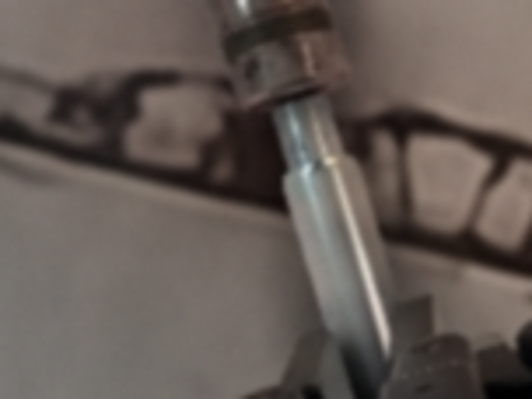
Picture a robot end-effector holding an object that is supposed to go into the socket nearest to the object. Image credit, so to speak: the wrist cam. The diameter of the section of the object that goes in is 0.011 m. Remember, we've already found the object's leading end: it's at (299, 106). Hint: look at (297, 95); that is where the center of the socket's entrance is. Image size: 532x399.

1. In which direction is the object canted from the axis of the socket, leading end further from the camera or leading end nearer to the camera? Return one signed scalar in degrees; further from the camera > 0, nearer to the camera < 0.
4

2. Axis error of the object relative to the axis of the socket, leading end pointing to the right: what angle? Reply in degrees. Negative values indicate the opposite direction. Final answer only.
1

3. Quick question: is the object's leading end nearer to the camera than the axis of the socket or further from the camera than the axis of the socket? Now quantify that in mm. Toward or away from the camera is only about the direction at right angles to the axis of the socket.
Unclear from this view: somewhere between 4 mm nearer and 13 mm further. A closer look or another angle would help.

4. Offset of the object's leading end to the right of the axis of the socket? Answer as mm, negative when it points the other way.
0
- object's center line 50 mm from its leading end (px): (376, 355)
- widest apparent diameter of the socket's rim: 66 px
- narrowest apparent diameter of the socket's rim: 11 px
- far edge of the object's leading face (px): (301, 112)
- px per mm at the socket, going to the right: 5.3
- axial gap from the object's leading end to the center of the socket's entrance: 2 mm
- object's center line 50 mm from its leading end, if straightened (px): (379, 352)
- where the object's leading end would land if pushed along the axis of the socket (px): (297, 97)
